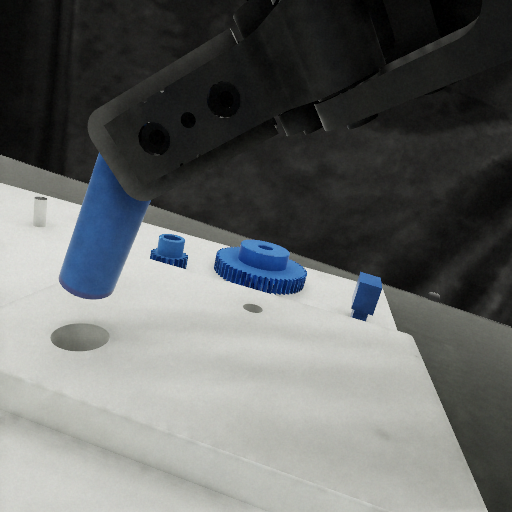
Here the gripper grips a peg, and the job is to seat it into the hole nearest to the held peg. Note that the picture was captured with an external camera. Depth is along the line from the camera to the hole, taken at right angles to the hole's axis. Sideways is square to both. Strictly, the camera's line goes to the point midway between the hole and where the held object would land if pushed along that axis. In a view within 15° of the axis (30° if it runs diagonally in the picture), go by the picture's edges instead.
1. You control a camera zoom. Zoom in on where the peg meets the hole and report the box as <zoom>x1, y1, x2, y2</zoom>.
<zoom>0, 130, 290, 420</zoom>
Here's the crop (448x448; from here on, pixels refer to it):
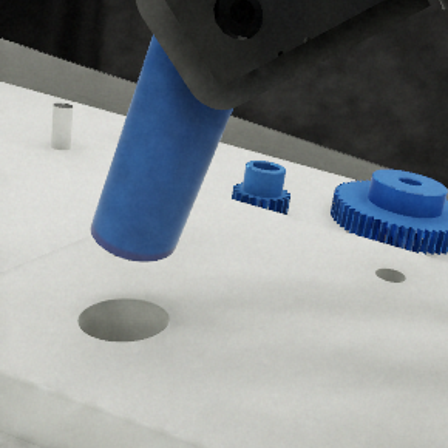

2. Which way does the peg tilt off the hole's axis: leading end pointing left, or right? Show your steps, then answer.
Leading end at (134, 237)
30 mm back along its center line: (183, 106)
If it were straight, that would be at (149, 86)
The difference has a component of 34.8 px right
At about 6.03 px/mm, that's 34.8 / 6.03 = 5.8 mm
Its tail end leans asin(5.8 / 30) = 11° that way, so its leading end points left
=> Left

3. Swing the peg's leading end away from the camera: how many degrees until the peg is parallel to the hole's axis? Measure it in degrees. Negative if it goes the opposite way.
-13

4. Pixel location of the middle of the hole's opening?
(125, 318)

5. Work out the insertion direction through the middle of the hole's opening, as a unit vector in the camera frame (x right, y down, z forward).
[-0.22, 0.94, 0.28]

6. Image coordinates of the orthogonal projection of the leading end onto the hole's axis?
(132, 237)

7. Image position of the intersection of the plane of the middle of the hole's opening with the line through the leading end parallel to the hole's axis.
(126, 318)
